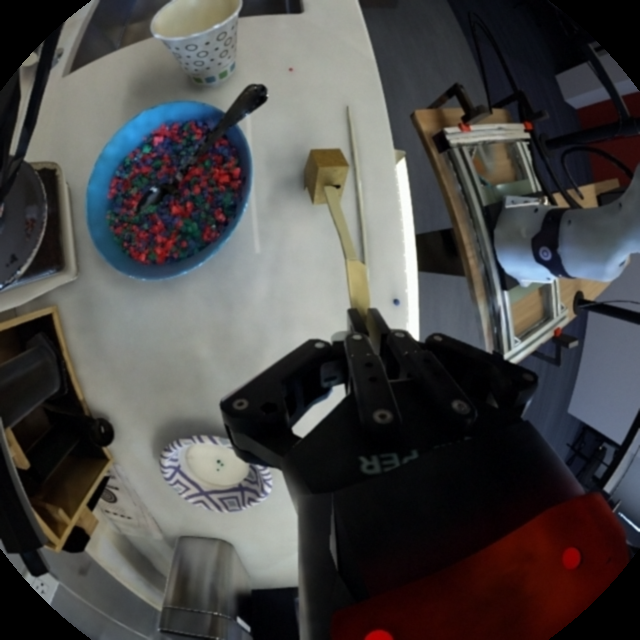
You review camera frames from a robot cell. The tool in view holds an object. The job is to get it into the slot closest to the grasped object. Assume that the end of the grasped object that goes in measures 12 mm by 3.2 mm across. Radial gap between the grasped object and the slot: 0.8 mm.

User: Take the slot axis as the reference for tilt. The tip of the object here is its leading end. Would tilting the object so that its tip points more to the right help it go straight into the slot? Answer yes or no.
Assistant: no
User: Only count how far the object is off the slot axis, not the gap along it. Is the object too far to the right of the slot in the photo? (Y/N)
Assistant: N
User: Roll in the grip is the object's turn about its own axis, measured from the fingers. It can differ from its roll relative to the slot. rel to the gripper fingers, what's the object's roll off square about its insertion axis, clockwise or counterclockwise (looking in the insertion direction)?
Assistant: clockwise
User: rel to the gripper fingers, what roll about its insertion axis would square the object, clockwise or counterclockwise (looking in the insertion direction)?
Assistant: counterclockwise
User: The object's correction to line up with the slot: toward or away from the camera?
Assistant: Away
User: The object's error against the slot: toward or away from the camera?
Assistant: Toward
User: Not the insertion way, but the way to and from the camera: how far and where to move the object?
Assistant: 4.8 mm farther from the camera
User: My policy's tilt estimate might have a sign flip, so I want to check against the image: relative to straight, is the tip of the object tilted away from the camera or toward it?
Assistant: The tip is tilted away from the camera.
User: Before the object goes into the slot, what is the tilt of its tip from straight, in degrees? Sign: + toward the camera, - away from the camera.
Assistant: -4.5°
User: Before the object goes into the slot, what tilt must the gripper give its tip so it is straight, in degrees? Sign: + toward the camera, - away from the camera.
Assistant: +4.5°
